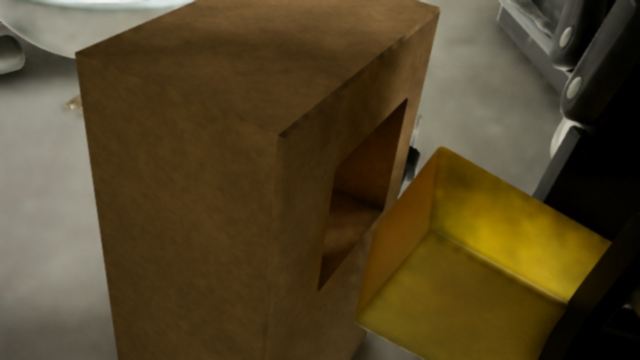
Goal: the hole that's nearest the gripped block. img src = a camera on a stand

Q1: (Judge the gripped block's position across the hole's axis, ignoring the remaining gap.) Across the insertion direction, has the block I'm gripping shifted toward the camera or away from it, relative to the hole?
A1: It has shifted toward the camera.

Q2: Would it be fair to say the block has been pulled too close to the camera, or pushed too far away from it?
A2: pulled

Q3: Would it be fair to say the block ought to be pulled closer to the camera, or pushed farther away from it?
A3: pushed

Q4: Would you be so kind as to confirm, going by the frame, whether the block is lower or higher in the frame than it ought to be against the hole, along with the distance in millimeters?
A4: Lower, 4.1 mm

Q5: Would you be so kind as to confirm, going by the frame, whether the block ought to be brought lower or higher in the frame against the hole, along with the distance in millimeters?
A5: Higher, 4.1 mm

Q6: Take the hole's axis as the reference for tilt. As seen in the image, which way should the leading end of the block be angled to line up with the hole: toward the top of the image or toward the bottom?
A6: bottom

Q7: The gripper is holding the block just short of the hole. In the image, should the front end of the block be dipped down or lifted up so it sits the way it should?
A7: down

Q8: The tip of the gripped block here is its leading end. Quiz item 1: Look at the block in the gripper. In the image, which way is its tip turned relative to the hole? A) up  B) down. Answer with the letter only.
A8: A

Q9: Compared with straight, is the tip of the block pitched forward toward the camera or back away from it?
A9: The tip is pitched forward toward the camera.

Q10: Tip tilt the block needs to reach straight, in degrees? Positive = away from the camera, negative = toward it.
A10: +26°

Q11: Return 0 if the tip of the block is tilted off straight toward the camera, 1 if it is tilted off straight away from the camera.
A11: 0
